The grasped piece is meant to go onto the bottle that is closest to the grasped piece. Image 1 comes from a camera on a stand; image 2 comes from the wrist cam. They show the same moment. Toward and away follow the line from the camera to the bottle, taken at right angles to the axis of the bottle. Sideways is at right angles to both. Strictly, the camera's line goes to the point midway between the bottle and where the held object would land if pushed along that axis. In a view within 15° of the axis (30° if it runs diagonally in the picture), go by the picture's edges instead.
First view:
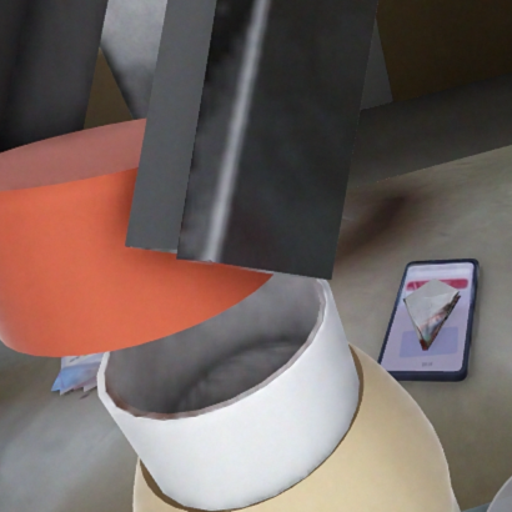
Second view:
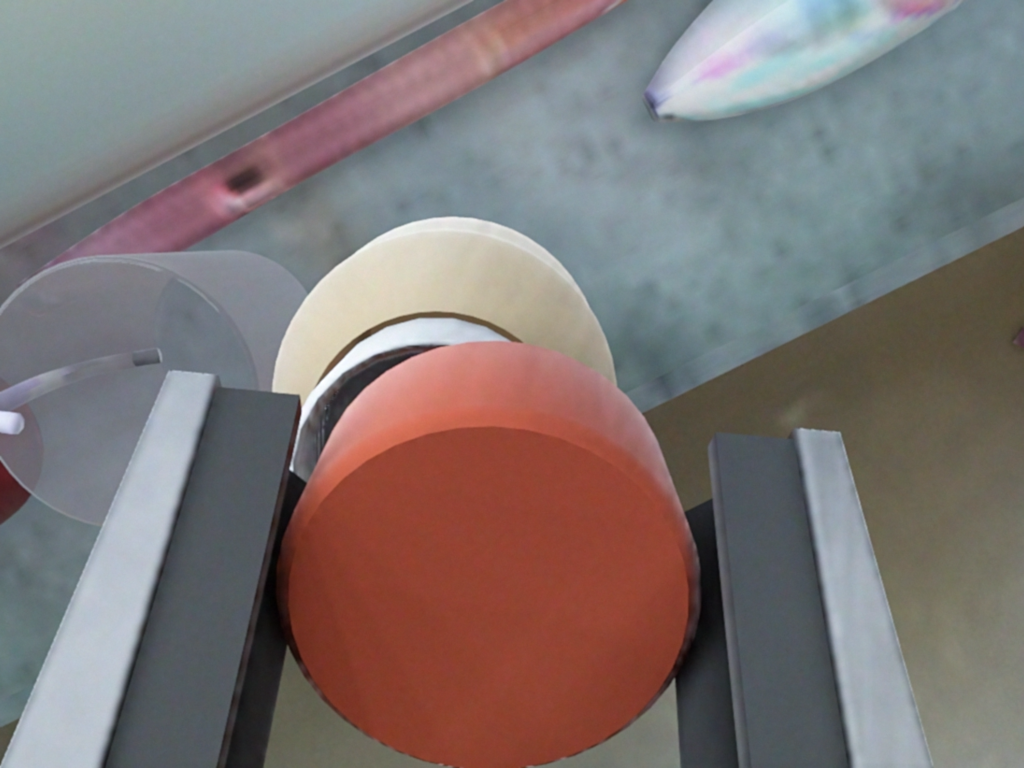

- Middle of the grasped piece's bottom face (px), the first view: [153, 273]
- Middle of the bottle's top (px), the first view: [218, 326]
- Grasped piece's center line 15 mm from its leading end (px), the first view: [122, 178]
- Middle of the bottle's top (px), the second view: [430, 479]
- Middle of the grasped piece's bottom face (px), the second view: [493, 509]
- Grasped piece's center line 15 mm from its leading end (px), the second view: [489, 581]
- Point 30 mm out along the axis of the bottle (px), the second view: [411, 577]
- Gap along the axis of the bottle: 9.9 mm
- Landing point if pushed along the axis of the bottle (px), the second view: [492, 482]
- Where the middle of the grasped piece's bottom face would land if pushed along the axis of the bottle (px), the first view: [179, 323]

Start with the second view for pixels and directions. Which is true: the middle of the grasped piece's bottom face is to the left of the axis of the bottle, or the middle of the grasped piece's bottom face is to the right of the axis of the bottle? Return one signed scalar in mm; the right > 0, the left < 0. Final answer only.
7.7

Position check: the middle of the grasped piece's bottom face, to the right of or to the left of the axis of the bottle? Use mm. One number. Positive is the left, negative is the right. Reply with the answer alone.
-7.7

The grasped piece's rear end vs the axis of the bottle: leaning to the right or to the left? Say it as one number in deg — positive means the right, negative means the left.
-1

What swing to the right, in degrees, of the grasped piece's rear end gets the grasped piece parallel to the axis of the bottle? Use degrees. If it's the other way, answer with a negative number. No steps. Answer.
1

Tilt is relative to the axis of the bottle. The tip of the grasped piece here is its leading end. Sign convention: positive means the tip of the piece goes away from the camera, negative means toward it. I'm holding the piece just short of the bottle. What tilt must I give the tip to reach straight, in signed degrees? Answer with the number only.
9

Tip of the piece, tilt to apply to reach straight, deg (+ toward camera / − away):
-9°
